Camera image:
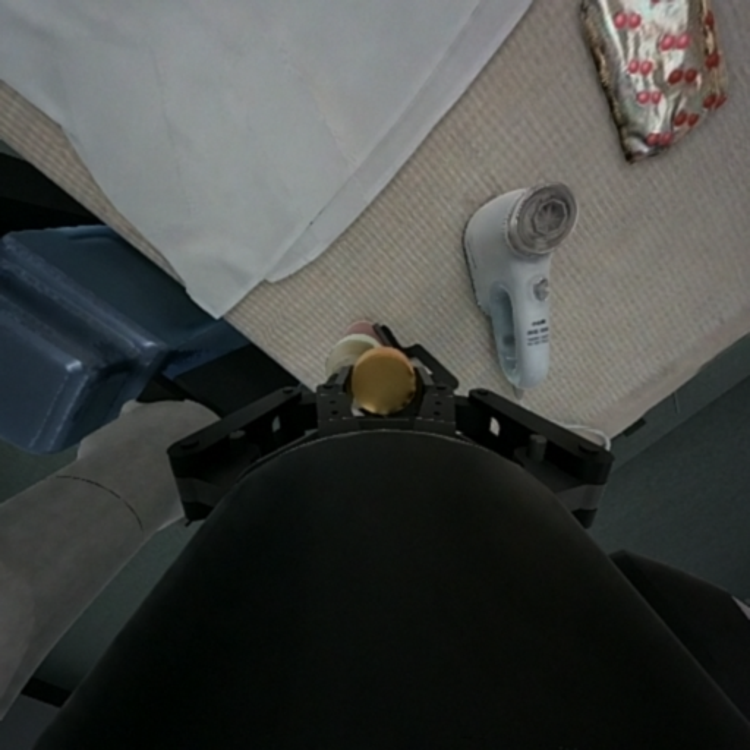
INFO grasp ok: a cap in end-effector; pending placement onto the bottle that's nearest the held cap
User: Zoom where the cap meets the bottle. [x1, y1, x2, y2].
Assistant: [290, 260, 490, 460]
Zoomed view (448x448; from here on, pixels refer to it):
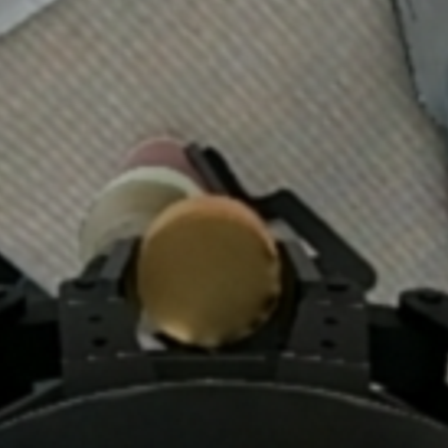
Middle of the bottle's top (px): (138, 287)
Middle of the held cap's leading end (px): (208, 260)
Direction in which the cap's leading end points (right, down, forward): [0.02, -0.31, 0.95]

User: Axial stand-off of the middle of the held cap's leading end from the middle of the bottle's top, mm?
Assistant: Hard to tell at this size: probably 0 to 17 mm. A closer look would settle it.
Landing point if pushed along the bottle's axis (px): (207, 253)

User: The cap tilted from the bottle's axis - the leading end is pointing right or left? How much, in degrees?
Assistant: 0.0 degrees

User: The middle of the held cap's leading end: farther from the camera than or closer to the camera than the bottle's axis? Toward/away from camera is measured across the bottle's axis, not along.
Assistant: Closer

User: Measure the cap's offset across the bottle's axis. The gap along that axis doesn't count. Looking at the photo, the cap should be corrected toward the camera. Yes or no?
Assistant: No

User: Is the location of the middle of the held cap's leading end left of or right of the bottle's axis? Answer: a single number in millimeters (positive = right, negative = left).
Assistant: 20.3

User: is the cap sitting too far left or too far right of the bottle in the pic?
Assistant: too far right

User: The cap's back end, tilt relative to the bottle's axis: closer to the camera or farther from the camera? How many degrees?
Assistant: Closer, 0.8 degrees

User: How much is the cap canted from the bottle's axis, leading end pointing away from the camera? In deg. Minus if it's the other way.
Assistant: 0.8
